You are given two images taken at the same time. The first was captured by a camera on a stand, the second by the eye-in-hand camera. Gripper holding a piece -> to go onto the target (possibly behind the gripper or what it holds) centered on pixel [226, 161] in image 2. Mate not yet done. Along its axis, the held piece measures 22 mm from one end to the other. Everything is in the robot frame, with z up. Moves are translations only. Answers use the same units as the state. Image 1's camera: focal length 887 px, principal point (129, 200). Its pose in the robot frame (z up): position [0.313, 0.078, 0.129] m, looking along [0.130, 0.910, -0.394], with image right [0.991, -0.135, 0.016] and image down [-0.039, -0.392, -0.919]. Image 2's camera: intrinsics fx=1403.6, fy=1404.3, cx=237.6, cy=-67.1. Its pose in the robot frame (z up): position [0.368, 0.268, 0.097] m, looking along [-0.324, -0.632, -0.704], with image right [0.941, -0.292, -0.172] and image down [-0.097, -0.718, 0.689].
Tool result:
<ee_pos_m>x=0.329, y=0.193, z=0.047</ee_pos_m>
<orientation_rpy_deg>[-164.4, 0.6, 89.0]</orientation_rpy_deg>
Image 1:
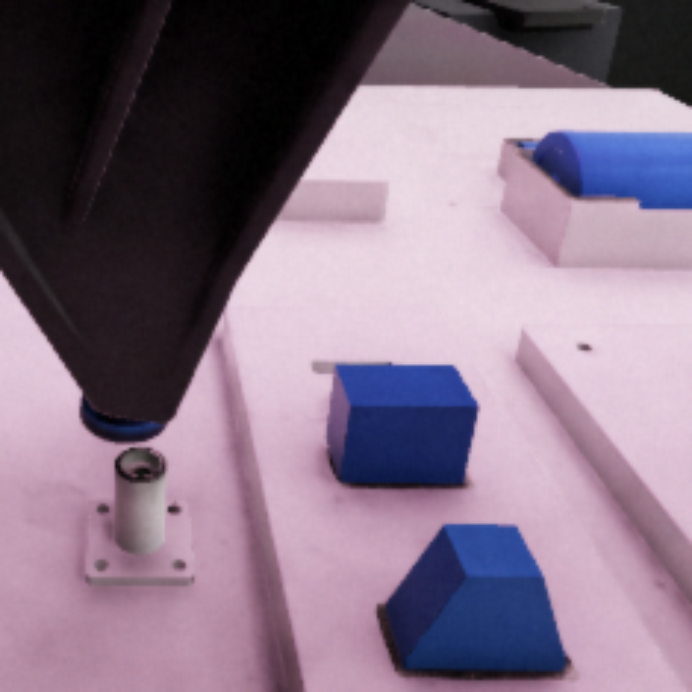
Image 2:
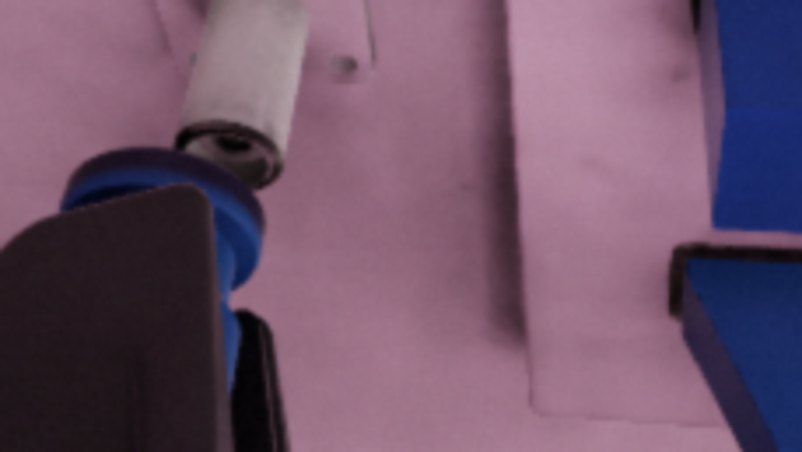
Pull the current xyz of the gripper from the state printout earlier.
x=0.329, y=0.193, z=0.047
